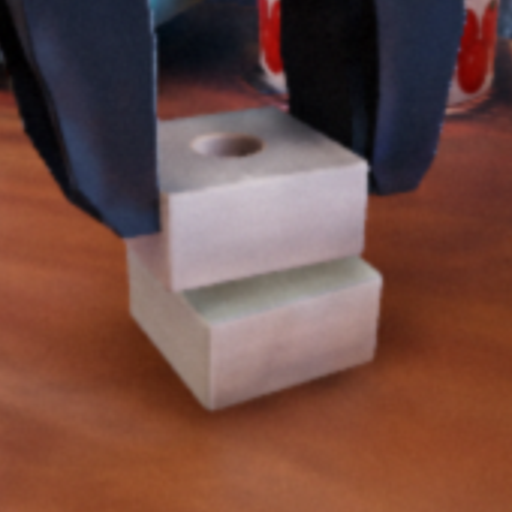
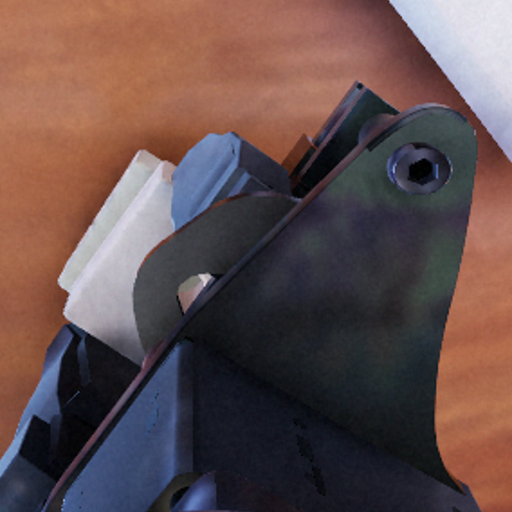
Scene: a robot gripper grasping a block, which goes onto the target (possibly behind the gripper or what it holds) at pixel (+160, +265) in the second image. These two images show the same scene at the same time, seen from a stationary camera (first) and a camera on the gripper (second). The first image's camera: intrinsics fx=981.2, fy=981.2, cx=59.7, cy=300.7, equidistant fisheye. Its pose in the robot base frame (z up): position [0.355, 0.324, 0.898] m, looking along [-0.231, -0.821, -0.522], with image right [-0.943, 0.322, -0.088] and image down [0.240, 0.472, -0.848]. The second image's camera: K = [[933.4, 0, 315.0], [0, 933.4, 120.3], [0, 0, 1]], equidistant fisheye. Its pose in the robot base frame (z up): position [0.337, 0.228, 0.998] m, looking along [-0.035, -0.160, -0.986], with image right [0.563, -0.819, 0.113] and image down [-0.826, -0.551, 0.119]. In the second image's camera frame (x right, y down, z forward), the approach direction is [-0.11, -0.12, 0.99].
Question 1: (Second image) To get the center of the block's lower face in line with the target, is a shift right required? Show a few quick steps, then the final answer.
Leading end at (180, 267), target at (160, 265)
Gap along the axis ≈ 2.2 mm
Pushed straight on, it lands at (180, 264)
Its miss has a component of 20.0 px right
Scale that way ≈ 5.24 px/mm
Offset = 20.0 / 5.24 = 3.8 mm
So: No
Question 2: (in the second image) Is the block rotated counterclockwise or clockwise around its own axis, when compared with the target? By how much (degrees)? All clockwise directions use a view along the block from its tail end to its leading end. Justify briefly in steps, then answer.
Across its leading end, its midline runs from (116, 223) to (243, 309)
Matched to the target, that would run from (114, 226) to (245, 307)
So it's rolled about 2° clockwise
So: 2° clockwise
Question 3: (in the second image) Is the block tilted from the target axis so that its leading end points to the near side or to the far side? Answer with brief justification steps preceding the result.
If it were straight, the block would be seen about 16° from end-on
It's seen about 19° from end-on
Its tail end leans 19 - 16 = 3° to the far side, so its leading end points to the near side
So: Near side
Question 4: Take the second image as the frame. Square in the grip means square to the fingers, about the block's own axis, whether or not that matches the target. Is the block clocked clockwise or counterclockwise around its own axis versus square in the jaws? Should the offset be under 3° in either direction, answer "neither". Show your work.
Across its leading end, its midline runs from (116, 223) to (243, 309)
Square in the fingers, that would run from (115, 224) to (244, 309)
So it's rolled about 1° clockwise
So: neither
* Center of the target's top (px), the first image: (250, 252)
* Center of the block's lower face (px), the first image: (227, 234)
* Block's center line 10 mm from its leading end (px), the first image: (227, 173)
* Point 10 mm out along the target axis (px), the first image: (250, 193)
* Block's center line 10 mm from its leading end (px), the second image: (180, 286)
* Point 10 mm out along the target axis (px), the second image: (157, 280)
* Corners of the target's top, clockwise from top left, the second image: (135, 157), (269, 244), (185, 366), (53, 284)
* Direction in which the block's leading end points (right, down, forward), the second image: [-0.13, -0.18, 0.98]
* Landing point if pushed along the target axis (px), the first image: (227, 246)
